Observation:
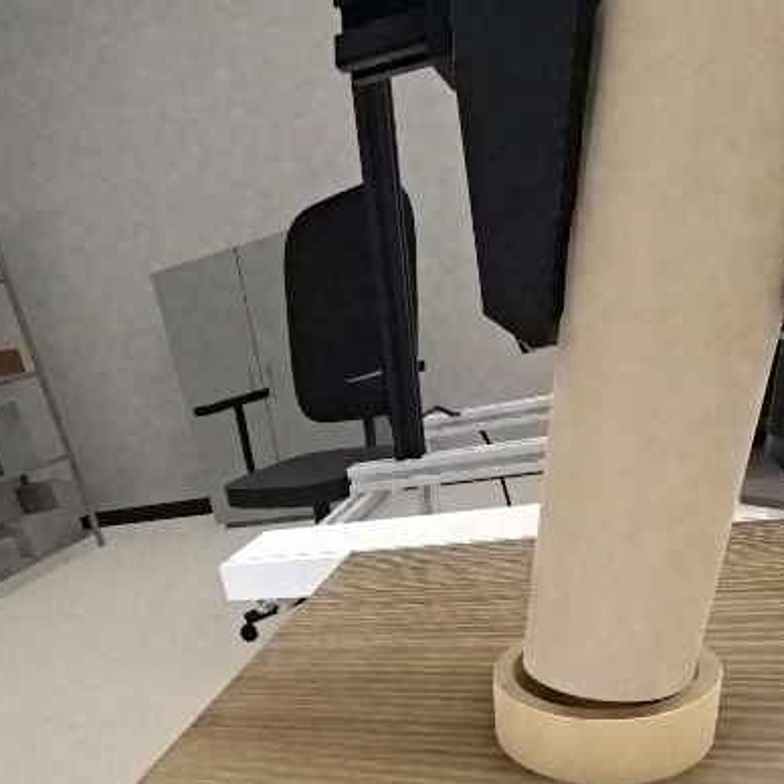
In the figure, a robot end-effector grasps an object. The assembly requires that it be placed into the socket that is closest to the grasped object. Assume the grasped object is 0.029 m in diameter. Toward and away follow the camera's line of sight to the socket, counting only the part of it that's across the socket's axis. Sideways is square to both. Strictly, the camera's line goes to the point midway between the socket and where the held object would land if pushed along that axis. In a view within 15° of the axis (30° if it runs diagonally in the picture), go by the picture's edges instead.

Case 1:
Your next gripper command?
Tilt the object's upper end 6 degrees to the left and 4 degrees toward the viewer, pivoting on its leading end. Move the object 6 mm away from the viewer. Then push it straight in.

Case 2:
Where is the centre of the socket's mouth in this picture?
(600, 665)

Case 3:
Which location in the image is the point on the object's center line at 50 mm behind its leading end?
(657, 363)

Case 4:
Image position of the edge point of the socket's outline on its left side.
(513, 665)

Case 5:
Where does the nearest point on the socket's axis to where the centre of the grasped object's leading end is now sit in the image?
(601, 652)

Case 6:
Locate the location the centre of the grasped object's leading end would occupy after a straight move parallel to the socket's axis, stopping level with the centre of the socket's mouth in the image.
(603, 680)
